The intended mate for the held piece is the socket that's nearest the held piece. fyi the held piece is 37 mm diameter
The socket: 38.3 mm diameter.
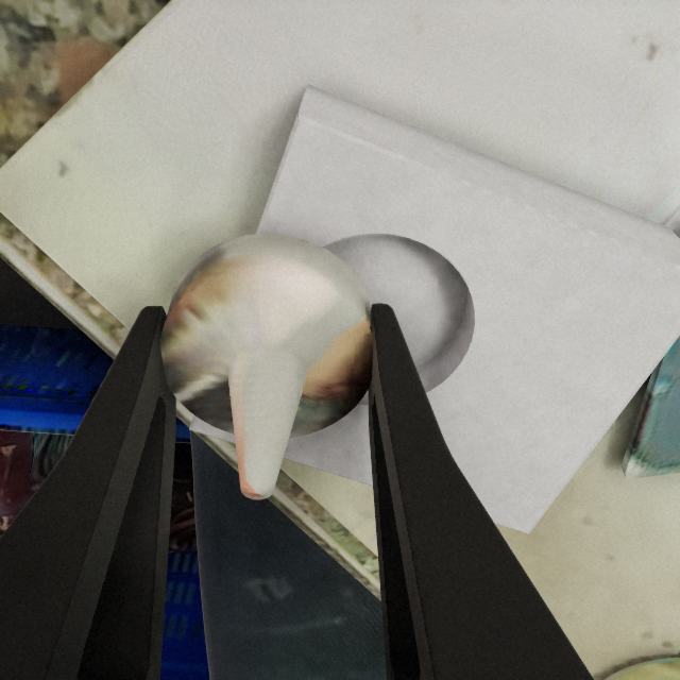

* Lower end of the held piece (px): (271, 319)
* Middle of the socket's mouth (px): (374, 325)
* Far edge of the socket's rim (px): (363, 405)
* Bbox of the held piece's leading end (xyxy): [170, 231, 370, 393]
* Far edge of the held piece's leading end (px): (268, 393)
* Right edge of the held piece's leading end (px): (370, 325)
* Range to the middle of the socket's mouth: 13.6 cm
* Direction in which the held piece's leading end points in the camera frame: [-0.03, -0.61, 0.79]
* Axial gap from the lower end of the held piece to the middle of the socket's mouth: 3.9 mm
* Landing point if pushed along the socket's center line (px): (274, 309)

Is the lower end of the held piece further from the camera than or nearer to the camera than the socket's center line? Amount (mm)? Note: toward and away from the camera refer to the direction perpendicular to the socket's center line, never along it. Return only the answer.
1.5 mm nearer

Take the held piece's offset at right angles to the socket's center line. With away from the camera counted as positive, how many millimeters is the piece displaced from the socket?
-1.5 mm

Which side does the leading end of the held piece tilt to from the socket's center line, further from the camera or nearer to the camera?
Nearer

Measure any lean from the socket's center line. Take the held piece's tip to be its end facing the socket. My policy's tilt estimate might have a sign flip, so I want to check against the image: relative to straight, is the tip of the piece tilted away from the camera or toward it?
The tip is tilted toward the camera.
